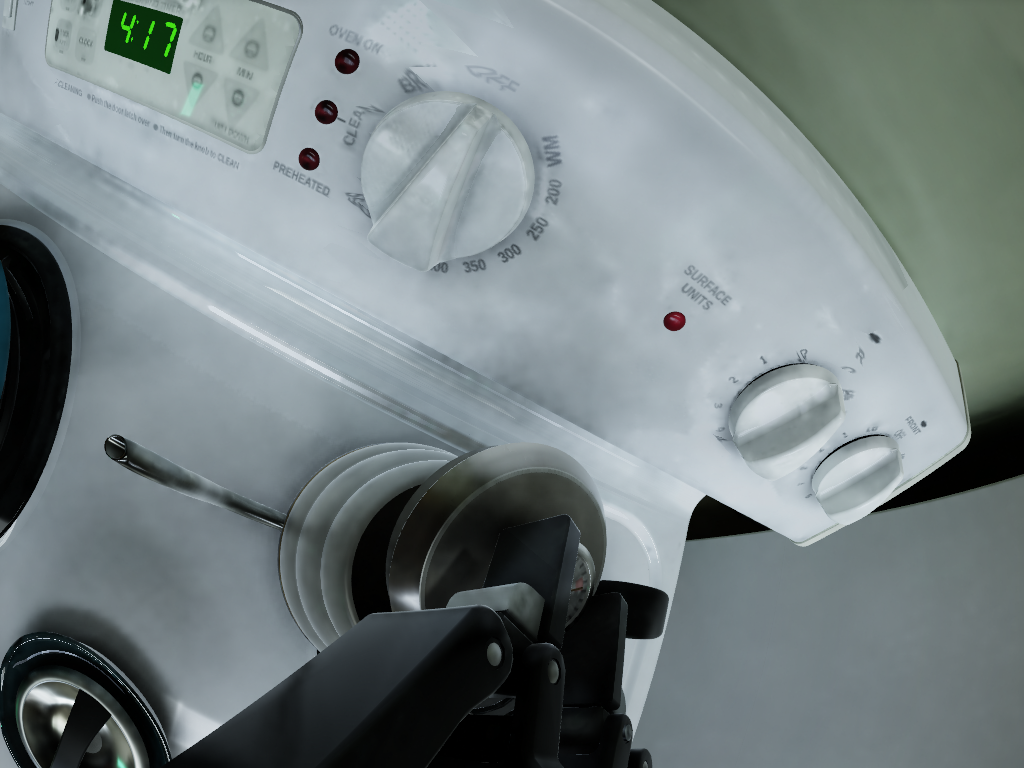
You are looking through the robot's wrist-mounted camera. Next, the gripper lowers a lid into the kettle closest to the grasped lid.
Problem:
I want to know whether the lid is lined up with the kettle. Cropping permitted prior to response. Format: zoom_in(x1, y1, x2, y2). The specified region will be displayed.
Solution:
zoom_in(170, 288, 650, 768)
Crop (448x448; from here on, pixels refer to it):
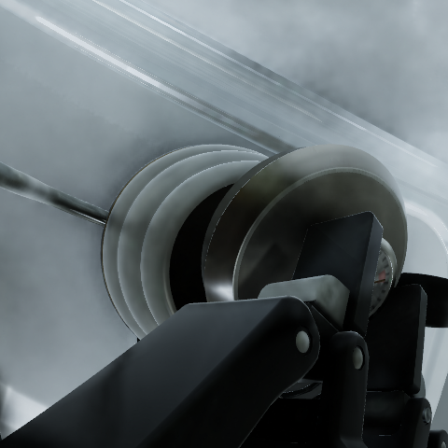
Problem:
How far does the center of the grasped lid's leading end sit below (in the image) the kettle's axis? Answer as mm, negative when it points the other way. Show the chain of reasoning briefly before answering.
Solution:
Leading end at [303, 250], kettle at [266, 273]
Gap along the axis ≈ 22.7 mm
Pushed straight in, it lands at [281, 249]
Its miss has a component of 26.5 px toward the top of the picture
Scale that way ≈ 2.39 px/mm
Offset = 26.5 / 2.39 = 11.1 mm
So: -11.1
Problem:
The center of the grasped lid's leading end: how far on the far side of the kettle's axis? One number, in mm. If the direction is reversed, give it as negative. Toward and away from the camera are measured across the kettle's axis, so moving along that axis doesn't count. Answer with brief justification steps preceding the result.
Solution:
Leading end at [303, 250], kettle at [266, 273]
Gap along the axis ≈ 22.7 mm
Pushed straight in, it lands at [281, 249]
Its miss has a component of 10.8 px to the far side
Scale that way ≈ 2.31 px/mm
Offset = 10.8 / 2.31 = 4.7 mm
So: 4.7
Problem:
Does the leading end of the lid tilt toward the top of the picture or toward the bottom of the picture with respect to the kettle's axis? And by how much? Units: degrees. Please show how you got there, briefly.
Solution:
Leading end at [303, 250]
10 mm back along its center line: [318, 260]
If it were straight, that would be at [315, 251]
The difference has a component of 8.7 px toward the bottom of the picture
At about 2.84 px/mm, that's 8.7 / 2.84 = 3.1 mm
Its tail end leans asin(3.1 / 10) = 18° that way, so its leading end points toward the top of the picture
So: up, 18°
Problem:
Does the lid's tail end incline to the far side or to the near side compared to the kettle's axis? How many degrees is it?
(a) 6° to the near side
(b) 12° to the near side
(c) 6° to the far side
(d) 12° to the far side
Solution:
d
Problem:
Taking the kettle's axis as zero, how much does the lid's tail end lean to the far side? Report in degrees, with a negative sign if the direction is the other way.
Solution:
12
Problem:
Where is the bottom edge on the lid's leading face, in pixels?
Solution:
[271, 340]
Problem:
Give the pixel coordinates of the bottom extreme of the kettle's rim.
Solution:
[252, 365]
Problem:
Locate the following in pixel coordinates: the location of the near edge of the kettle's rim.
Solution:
[169, 255]
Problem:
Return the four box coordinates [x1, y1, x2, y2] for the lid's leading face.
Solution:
[201, 146, 384, 340]
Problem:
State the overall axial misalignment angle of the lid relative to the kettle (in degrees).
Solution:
22°
